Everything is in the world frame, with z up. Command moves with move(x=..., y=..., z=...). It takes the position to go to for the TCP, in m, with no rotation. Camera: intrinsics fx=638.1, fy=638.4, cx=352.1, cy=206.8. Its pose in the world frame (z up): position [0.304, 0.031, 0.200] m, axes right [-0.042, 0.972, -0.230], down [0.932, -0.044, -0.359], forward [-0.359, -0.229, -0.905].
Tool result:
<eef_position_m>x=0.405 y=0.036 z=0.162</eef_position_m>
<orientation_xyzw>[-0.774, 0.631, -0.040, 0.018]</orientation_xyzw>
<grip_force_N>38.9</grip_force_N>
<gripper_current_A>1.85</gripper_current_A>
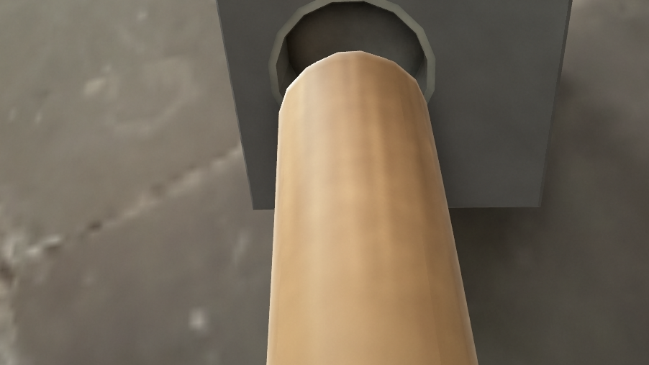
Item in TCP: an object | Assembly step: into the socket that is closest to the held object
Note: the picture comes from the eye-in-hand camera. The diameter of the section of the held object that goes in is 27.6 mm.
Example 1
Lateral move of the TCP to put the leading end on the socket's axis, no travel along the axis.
move(x=0.405, y=0.035, z=0.162)
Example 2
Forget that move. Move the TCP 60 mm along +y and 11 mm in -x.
move(x=0.394, y=0.096, z=0.162)
